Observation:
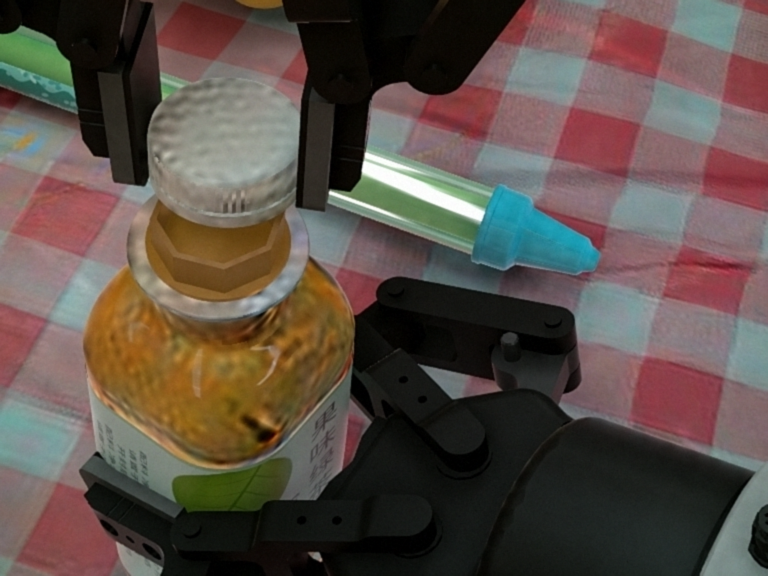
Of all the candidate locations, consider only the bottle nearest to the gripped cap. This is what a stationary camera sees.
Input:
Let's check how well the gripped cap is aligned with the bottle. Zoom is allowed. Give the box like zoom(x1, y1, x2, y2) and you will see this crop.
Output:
zoom(0, 50, 340, 390)
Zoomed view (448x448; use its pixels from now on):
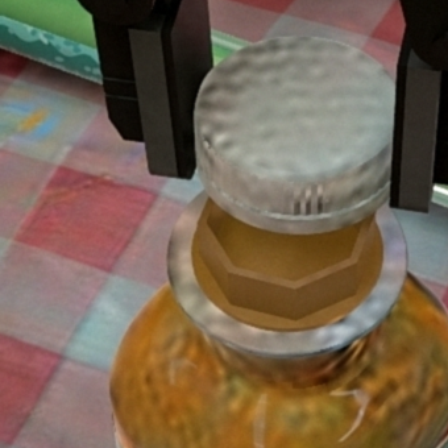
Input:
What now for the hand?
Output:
Swing the gripped cap's top 5 degrees toward the camera, pivoting on its leading end. Shift the gripped cap 2.5 mm left and 10.8 mm toward the camera. Then guide it straight on.
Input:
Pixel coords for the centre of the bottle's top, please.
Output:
[286, 216]
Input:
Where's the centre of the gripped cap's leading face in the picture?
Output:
[300, 159]
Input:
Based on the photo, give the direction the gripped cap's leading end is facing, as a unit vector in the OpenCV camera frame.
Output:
[-0.08, 0.64, 0.76]
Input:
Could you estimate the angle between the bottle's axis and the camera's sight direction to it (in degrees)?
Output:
38
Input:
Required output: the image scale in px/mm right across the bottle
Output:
5.9
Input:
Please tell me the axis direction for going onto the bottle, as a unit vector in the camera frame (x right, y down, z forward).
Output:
[-0.08, 0.57, 0.82]
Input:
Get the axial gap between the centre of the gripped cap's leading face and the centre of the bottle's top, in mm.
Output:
2.2
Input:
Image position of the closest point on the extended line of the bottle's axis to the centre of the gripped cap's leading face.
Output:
[286, 208]
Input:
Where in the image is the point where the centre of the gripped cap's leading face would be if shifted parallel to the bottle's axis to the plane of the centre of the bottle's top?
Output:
[300, 167]
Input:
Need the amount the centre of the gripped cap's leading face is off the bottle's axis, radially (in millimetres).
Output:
11.1
